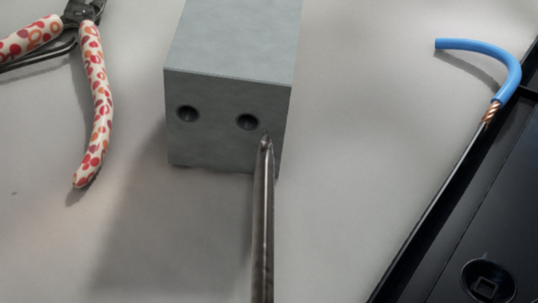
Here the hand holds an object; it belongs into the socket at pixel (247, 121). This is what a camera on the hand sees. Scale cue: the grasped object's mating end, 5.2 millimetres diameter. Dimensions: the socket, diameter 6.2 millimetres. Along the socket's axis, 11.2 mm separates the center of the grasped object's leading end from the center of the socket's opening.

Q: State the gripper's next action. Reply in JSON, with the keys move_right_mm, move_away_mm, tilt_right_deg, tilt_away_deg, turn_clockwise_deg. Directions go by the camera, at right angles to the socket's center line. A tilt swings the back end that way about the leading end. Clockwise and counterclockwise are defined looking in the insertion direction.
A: {"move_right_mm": -5.5, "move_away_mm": 8.5, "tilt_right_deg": -5, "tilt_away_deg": 5, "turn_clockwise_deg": 0}
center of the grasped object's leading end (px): (265, 132)
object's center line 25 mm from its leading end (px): (264, 198)
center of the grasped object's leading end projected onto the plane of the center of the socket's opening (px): (269, 104)
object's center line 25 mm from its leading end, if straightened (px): (253, 202)
